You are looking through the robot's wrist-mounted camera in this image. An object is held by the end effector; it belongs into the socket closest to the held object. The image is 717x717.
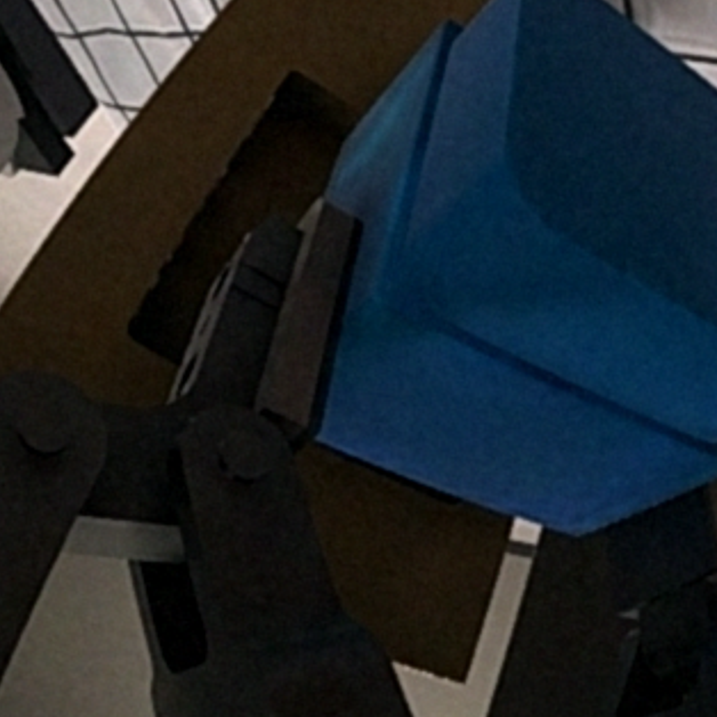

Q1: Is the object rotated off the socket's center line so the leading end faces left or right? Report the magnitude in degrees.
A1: left, 7°

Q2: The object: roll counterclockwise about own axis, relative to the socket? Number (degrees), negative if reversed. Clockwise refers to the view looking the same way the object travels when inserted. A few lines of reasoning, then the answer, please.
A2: Across its leading end, its midline runs from (303, 254) to (583, 394)
Matched to the socket, that would run from (308, 242) to (582, 405)
So it's rolled about 5° counterclockwise
Answer: 5

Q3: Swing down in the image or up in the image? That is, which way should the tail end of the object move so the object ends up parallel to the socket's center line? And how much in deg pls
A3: down, 12°

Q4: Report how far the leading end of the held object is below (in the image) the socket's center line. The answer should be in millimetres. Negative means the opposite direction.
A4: 11.6
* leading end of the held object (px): (454, 333)
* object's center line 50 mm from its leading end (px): (648, 181)
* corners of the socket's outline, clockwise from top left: (291, 67), (546, 228), (458, 508), (122, 332)
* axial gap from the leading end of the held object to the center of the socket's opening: 10.3 mm
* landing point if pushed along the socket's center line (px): (429, 347)
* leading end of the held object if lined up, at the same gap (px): (384, 258)
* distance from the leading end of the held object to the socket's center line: 18.8 mm
